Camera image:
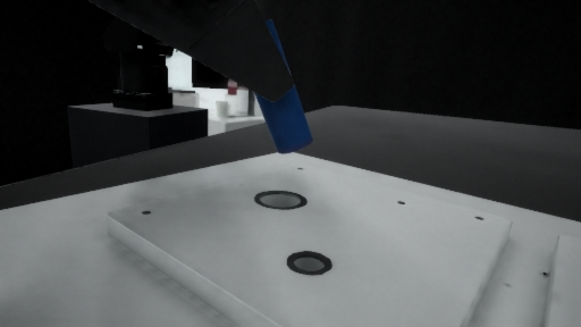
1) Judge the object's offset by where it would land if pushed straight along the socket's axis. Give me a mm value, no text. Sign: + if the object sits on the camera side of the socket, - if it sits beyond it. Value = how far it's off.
-7.9
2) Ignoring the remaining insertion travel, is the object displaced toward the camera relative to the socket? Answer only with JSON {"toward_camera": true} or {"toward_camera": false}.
{"toward_camera": false}
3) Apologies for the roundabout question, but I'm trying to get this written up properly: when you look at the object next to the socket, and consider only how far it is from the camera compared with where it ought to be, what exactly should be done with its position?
Move it closer to the camera
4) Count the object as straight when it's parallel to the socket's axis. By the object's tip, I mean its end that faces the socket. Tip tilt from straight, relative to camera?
5° away from the camera.
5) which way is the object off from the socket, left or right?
right
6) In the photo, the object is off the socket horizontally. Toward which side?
The right side
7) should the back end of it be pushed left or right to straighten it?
right
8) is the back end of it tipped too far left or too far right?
left
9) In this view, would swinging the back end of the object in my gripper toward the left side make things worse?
Yes
